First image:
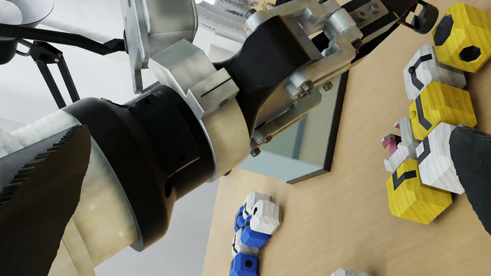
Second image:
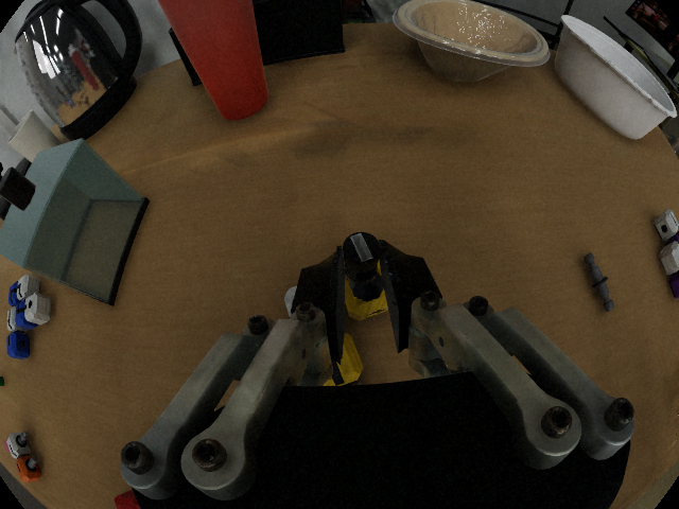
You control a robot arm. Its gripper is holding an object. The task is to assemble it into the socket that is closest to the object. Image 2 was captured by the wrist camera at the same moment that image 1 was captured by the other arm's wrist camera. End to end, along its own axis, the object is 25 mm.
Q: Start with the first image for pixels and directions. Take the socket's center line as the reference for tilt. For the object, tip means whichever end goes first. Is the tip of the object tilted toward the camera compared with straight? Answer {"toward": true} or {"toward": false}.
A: {"toward": true}
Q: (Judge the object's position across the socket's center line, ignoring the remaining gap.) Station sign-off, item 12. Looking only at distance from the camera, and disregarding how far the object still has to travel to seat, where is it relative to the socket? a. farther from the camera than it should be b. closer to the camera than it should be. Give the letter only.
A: a
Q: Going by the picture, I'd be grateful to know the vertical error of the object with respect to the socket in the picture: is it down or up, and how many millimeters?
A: Up, 2.1 mm
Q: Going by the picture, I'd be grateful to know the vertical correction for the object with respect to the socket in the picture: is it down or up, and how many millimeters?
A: Down, 2.1 mm
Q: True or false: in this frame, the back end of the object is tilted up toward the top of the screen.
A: True
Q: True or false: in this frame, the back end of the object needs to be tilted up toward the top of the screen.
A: False
